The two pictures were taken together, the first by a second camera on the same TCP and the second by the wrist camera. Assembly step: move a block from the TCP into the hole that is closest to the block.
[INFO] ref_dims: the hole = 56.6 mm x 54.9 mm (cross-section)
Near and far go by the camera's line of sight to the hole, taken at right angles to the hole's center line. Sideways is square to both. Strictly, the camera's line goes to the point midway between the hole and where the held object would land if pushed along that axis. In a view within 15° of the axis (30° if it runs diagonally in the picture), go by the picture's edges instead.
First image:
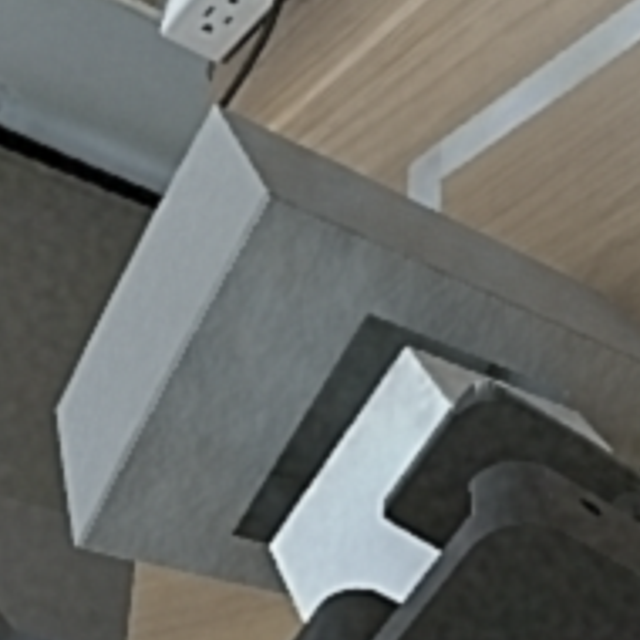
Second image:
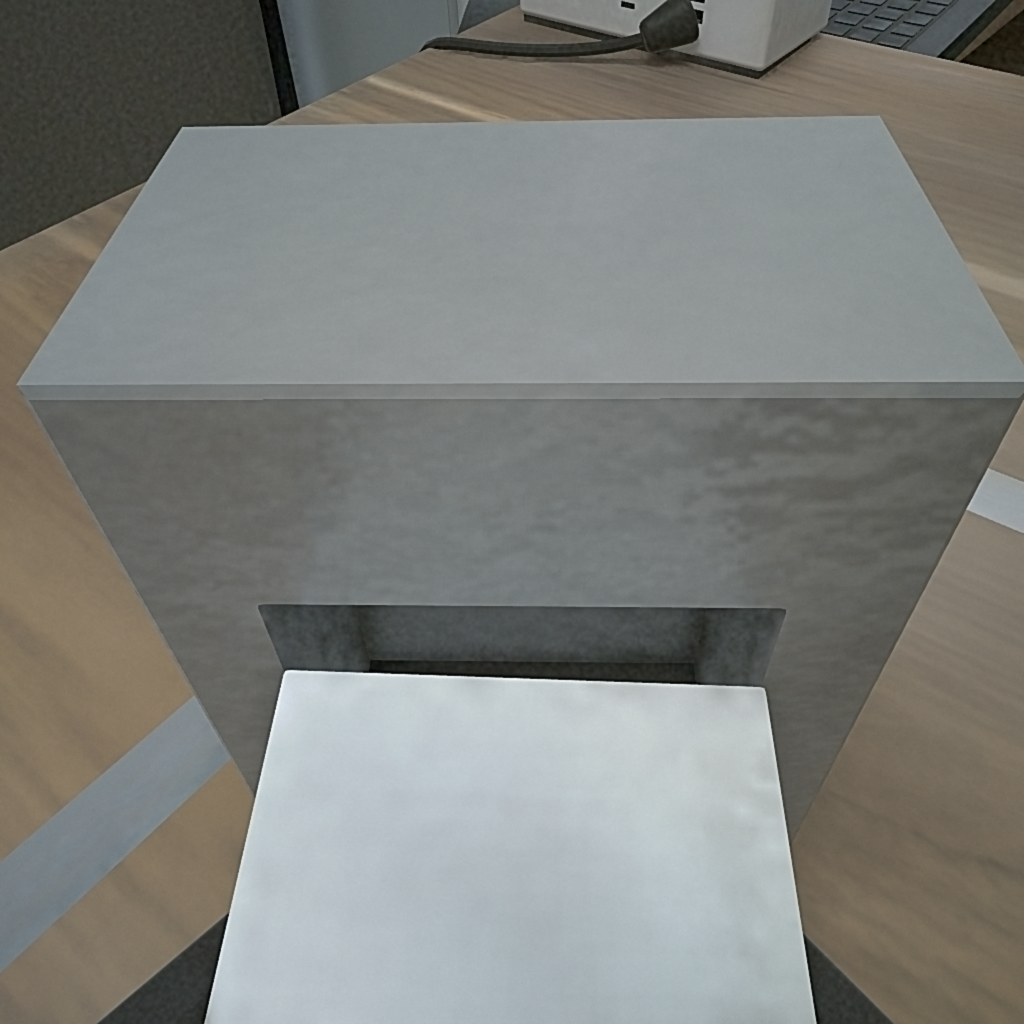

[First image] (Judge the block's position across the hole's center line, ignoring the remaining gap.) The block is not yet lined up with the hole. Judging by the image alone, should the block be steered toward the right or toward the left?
Toward the left

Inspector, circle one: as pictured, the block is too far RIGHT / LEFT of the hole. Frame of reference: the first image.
Right

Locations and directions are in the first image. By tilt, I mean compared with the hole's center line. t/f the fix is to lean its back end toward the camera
true

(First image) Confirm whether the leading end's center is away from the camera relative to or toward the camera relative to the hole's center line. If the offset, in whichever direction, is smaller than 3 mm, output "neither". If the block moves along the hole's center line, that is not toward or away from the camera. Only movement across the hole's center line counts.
Away

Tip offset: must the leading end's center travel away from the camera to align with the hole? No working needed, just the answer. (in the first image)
No

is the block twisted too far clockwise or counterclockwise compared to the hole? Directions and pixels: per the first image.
clockwise

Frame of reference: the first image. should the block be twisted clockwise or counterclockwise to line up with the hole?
counterclockwise
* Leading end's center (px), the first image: x=427, y=476
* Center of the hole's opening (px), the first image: x=404, y=463
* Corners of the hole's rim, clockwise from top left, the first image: x=367, y=312, x=569, y=392, x=434, y=581, x=231, y=535
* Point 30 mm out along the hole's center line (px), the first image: x=460, y=557
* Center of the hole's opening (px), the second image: x=523, y=732
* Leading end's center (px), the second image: x=521, y=765
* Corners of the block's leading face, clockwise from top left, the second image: x=283, y=664, x=766, y=681, x=691, y=837, x=351, y=824
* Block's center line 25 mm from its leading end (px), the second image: x=514, y=974
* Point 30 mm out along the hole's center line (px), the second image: x=517, y=987
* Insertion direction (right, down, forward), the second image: [0.03, -0.74, 0.67]
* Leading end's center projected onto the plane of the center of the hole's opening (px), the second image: x=522, y=751
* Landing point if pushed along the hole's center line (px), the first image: x=424, y=471

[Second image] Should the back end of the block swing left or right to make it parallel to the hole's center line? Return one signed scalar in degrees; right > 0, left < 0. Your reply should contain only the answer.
0.5

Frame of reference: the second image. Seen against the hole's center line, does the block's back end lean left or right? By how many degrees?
Left, 0.5 degrees
